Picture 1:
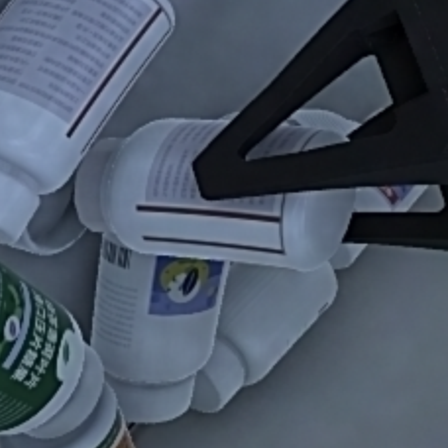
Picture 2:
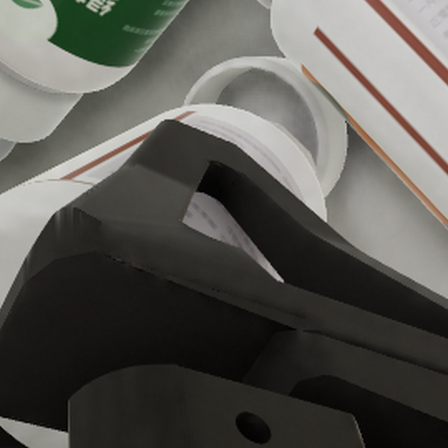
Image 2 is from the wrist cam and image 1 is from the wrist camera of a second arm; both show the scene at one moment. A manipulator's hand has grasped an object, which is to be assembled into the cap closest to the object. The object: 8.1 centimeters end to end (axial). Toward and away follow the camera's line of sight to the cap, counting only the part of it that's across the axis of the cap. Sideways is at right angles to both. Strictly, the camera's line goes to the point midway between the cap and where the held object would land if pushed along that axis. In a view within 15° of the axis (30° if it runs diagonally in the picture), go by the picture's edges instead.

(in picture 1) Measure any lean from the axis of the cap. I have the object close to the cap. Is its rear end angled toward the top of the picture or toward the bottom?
Top

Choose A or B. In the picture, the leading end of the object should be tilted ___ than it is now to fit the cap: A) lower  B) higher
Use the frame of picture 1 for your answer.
B

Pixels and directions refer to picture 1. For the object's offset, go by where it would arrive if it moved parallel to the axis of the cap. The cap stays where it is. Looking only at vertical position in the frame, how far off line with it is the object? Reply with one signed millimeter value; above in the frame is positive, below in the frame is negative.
+8.8 mm

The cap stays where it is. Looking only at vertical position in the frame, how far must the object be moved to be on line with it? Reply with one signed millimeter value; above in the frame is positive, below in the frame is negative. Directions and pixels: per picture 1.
-8.8 mm
